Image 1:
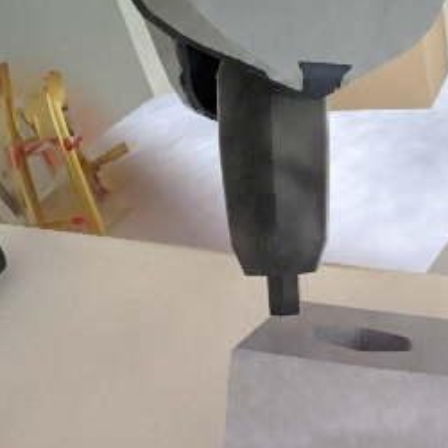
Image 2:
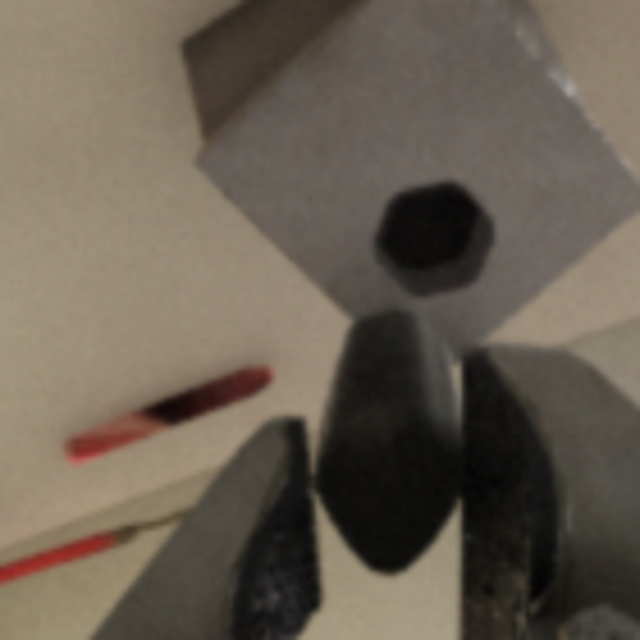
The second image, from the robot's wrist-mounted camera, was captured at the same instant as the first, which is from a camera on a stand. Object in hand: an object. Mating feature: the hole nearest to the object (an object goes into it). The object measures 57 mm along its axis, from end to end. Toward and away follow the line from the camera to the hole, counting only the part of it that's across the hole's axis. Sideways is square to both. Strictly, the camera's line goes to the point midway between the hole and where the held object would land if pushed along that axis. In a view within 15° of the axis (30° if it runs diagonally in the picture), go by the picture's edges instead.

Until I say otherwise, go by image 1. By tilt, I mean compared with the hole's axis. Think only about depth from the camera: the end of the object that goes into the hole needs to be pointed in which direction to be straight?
Toward the camera
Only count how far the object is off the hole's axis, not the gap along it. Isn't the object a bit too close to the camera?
Yes
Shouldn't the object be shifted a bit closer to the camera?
No
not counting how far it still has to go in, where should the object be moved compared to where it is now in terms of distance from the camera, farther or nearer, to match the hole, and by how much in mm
farther, 3.9 mm
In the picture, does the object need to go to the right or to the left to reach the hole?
It needs to go to the right.
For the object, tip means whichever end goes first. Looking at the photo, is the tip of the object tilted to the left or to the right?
To the right.
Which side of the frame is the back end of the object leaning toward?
Left
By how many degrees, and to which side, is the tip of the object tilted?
10° to the right
